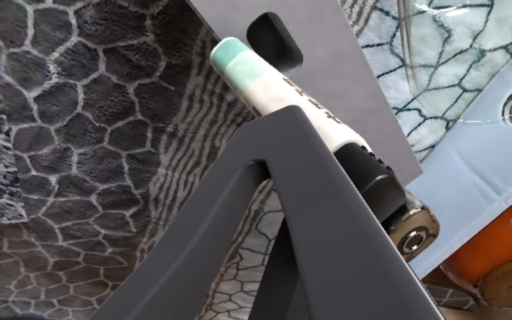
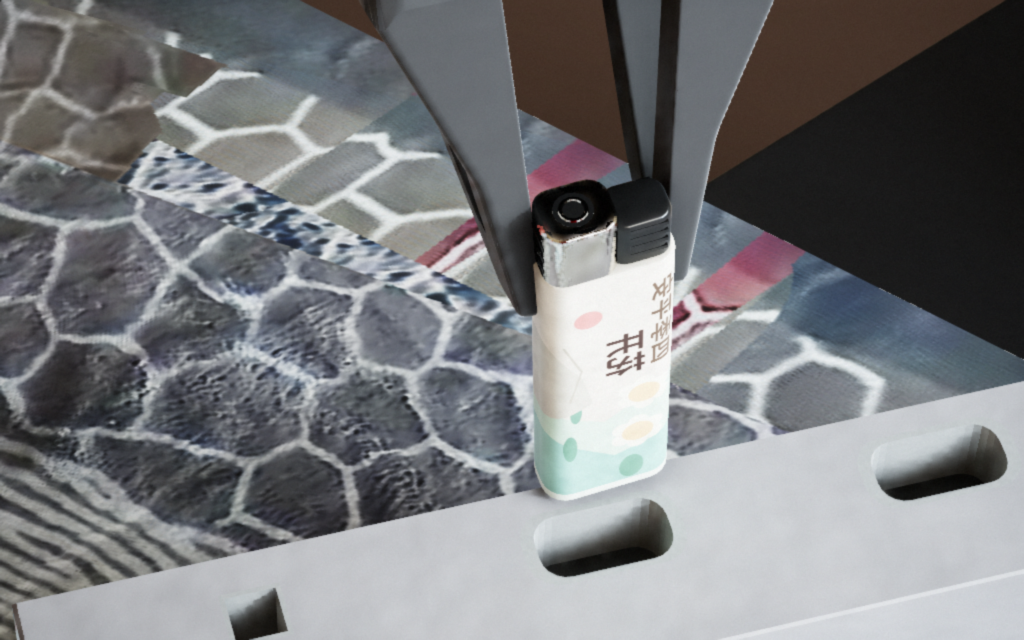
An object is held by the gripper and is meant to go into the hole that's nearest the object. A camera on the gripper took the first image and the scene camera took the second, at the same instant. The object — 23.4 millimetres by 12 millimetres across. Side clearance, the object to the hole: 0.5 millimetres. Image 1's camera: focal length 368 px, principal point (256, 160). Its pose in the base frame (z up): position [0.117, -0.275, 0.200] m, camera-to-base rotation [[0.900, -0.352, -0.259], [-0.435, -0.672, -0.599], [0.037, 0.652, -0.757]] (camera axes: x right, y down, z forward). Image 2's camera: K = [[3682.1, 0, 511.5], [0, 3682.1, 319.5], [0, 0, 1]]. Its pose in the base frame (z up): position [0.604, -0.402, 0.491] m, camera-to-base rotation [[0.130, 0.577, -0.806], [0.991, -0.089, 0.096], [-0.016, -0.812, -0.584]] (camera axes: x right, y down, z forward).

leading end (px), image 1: (239, 69)
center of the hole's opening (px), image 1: (276, 47)
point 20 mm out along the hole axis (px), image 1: (299, 66)
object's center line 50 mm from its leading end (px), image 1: (312, 140)
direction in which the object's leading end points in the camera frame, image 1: [-0.37, -0.52, 0.77]
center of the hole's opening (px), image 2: (603, 537)
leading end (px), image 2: (600, 463)
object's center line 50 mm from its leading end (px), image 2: (602, 307)
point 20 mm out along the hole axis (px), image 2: (608, 473)
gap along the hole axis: 2 mm
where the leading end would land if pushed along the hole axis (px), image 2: (599, 469)
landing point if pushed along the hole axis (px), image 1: (237, 67)
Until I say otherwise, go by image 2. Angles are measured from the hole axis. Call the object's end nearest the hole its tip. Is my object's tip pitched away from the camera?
Yes.
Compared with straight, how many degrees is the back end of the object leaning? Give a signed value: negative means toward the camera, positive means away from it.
-3.4°
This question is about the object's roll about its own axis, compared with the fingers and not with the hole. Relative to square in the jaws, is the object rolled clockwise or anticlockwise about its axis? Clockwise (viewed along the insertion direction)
anticlockwise
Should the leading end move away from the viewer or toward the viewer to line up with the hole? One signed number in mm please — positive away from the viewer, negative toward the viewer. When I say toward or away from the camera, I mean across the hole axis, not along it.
-14
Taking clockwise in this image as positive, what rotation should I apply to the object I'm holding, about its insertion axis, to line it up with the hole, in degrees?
+2.9°
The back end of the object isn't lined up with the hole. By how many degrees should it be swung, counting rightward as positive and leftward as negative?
+1.9°
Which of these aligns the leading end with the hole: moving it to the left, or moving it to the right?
right
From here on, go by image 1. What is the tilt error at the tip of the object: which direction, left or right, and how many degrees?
Left, 3.7°
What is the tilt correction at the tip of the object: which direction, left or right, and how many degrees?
Right, 3.7°
